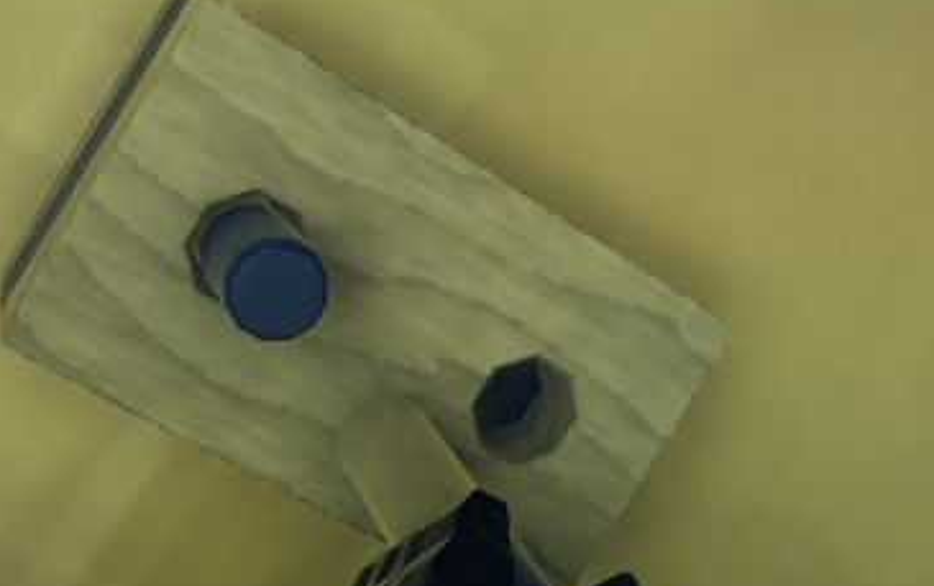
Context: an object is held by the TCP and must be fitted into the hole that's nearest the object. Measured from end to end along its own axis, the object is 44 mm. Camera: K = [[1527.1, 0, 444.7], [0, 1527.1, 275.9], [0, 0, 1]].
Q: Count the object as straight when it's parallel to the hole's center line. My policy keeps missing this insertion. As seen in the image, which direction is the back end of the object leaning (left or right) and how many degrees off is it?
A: Right, 2.4 degrees

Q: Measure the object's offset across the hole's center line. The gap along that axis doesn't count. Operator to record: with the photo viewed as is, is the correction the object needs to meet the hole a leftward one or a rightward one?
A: Rightward

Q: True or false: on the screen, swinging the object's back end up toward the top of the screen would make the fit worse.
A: False

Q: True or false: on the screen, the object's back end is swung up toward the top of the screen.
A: False

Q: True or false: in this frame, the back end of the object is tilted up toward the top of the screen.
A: False
